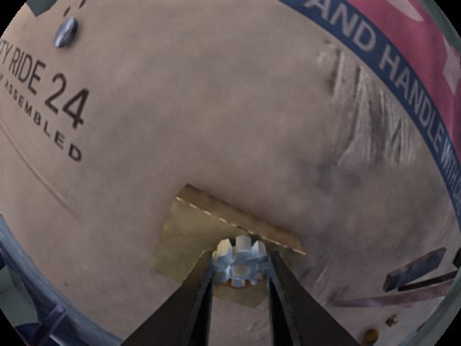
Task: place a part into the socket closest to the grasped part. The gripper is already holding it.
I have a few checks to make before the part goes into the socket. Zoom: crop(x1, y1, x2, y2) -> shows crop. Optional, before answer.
crop(160, 170, 330, 340)
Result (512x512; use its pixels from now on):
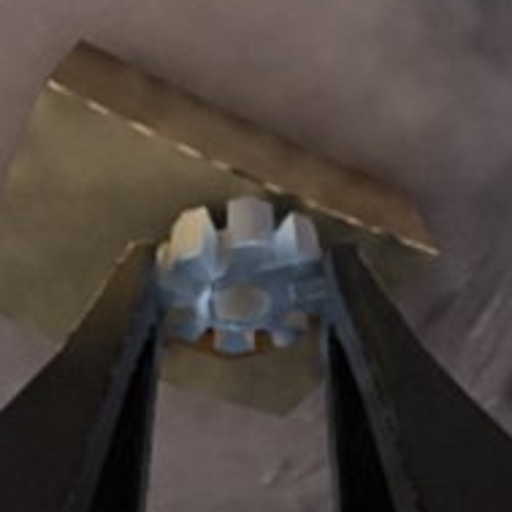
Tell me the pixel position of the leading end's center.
[241, 258]
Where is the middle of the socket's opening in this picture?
[235, 306]
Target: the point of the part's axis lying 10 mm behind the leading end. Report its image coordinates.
[242, 296]
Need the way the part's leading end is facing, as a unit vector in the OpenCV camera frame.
[0.03, -0.34, 0.94]
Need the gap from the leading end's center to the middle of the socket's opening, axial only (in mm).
4.1 mm
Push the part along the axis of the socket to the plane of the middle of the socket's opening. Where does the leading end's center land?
[241, 245]
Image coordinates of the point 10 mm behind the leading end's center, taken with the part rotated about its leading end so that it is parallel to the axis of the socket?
[242, 292]
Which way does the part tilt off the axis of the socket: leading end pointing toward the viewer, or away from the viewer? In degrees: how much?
toward, 6 degrees
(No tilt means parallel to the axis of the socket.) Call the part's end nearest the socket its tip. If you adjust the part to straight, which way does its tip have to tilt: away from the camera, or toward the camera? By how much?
Away from the camera, 6 degrees
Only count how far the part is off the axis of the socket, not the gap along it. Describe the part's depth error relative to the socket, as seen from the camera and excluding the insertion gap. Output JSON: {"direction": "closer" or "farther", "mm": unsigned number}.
{"direction": "closer", "mm": 17.2}
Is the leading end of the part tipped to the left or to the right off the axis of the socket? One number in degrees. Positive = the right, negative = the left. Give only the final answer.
0
